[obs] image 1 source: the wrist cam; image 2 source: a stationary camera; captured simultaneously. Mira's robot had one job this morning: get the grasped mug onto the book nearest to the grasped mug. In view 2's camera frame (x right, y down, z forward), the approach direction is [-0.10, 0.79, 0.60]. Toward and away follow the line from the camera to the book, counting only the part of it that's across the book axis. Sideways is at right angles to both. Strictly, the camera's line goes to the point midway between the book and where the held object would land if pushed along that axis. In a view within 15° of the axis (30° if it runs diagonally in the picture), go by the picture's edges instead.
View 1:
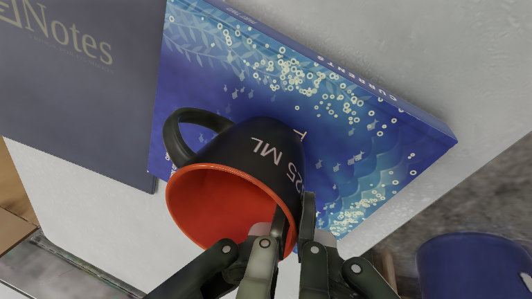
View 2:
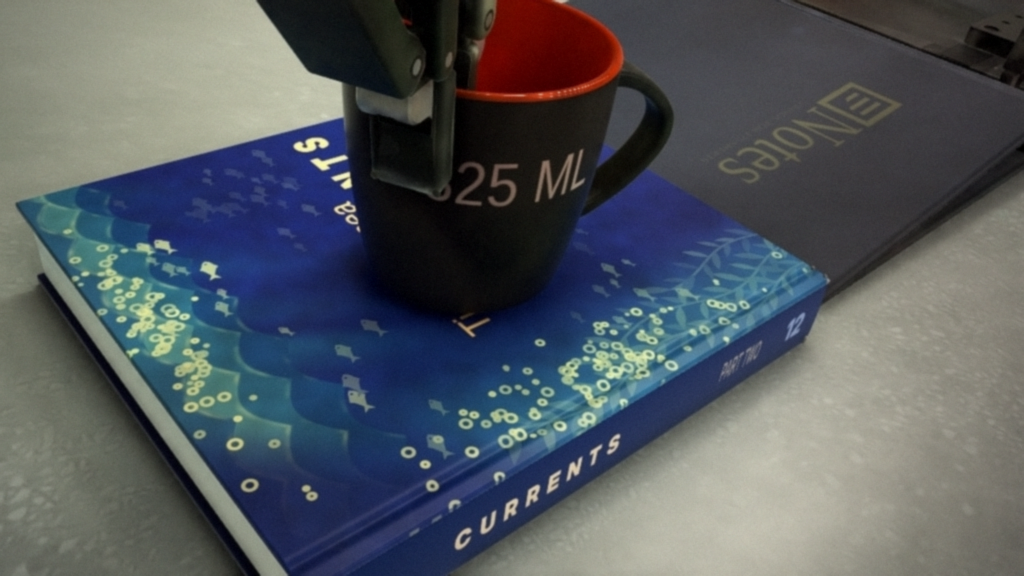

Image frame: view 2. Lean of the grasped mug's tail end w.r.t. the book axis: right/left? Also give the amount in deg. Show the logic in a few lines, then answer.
Leading end at (462,253)
50 mm back along its center line: (474,134)
If it were straight, that would be at (472,133)
The difference has a component of 1.9 px right
At about 2.96 px/mm, that's 1.9 / 2.96 = 0.6 mm
Its tail end leans asin(0.6 / 50) = 1° that way, so its leading end points left
Answer: right, 1°

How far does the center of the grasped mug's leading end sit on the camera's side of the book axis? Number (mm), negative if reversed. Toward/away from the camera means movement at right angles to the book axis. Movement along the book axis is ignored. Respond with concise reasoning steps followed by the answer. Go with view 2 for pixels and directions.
View 2: leading end at (462,253), book at (432,239)
View 1: leading end at (266,151), book at (259,161)
Let g be the gap along the axis, d the offset away from view 2's camera, and s the offset to the right in view 2
s ≈ 11.8 mm
In view 2 it looks -4.6 mm out along the axis: 0.82 g + 0.57 d - 0.01 s = -4.6
In view 1 it looks 0.4 mm across the axis (right is positive): -0.64 d - 0.77 s = 0.4
Solving: g = 4.8 mm, d = -14.8 mm
Answer: 14.8

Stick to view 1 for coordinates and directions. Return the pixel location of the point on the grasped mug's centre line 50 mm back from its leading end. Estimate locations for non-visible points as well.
(246,186)

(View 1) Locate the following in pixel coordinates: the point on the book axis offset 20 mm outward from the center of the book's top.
(253,174)

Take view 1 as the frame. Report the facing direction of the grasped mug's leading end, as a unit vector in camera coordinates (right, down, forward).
[0.29, -0.52, 0.80]

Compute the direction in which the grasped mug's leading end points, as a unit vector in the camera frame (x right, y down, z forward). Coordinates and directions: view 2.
[-0.11, 0.79, 0.61]

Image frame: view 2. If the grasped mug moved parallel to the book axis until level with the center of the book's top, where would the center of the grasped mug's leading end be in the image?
(461,263)

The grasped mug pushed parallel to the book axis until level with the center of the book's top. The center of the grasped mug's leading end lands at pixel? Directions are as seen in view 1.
(267,148)

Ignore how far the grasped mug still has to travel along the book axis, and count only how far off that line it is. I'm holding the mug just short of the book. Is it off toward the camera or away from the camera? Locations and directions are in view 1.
It's off toward the camera.

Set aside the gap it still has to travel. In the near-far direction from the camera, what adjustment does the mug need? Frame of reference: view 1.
Move it farther from the camera.

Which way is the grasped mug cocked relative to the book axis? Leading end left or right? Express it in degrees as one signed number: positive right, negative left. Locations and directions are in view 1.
0
